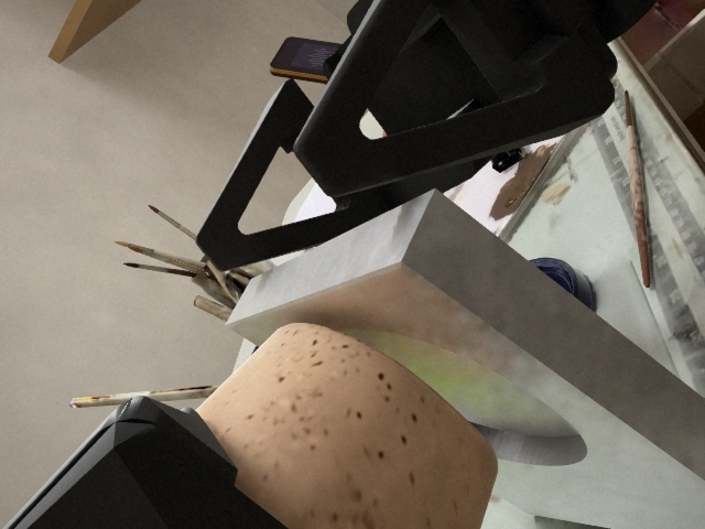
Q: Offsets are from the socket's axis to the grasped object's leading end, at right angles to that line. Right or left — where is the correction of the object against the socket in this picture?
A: Right
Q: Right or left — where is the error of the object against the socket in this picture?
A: Left
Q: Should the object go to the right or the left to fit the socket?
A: It should go to the right.
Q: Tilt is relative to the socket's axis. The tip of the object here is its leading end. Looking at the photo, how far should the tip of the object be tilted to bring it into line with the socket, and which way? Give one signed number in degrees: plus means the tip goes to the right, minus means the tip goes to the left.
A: -7.8°
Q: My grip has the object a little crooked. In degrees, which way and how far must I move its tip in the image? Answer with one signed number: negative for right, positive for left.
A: 7.8°
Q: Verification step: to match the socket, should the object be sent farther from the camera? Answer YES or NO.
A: YES
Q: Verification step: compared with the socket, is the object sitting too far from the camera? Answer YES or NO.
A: NO
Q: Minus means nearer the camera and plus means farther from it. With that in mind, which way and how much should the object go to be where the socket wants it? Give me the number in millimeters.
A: +1.7 mm
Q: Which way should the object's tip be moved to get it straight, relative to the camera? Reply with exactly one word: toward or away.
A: toward
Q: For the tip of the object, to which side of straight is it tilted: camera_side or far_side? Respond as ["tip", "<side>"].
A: ["tip", "far_side"]
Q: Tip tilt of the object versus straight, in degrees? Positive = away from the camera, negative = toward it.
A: +1.7°
